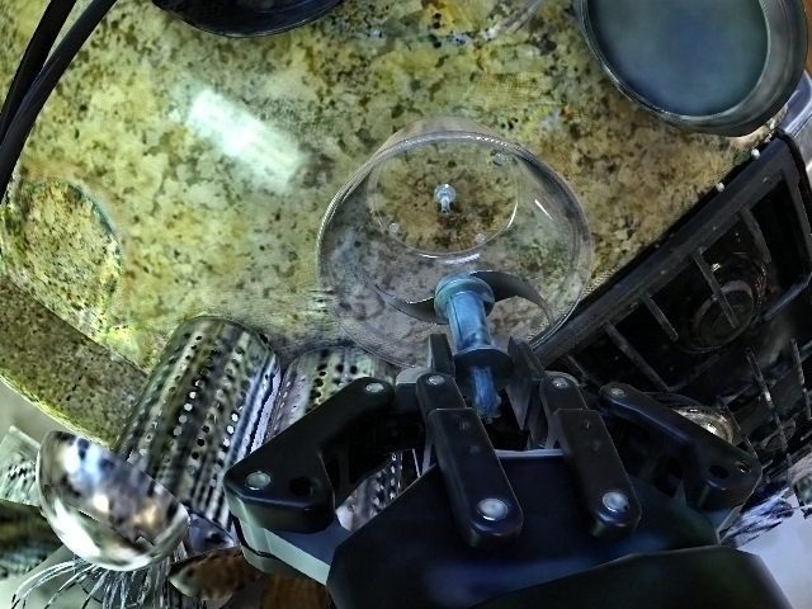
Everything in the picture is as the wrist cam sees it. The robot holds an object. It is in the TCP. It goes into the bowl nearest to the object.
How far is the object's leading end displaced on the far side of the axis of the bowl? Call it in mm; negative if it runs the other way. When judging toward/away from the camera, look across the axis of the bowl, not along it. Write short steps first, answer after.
Leading end at (462, 291), bowl at (455, 274)
Gap along the axis ≈ 2.2 mm
Pushed straight in, it lands at (462, 289)
Its miss has a component of 15.8 px farther from the camera
Scale that way ≈ 1.68 px/mm
Offset = 15.8 / 1.68 = 9.4 mm
Answer: 9.4

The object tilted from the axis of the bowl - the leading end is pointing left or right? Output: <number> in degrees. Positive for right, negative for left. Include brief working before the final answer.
Leading end at (462, 291)
50 mm back along its center line: (474, 364)
If it were straight, that would be at (473, 365)
The difference has a component of 1.4 px right
At about 2.51 px/mm, that's 1.4 / 2.51 = 0.6 mm
Its rear end leans asin(0.6 / 50) = 1° that way, so its leading end points left
Answer: -1

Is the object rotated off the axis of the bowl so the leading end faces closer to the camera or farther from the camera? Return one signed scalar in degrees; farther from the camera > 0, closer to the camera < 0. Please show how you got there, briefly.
If it were straight, the object would be seen about 36° from end-on
It's seen about 36° from end-on
Its rear end leans 36 - 36 = 0°
Answer: 0
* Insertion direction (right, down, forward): [0.02, -0.61, 0.79]
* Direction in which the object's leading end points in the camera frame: [0.01, -0.60, 0.80]
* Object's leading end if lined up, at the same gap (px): (456, 276)
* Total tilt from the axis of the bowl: 1 degree
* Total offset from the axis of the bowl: 9.6 mm
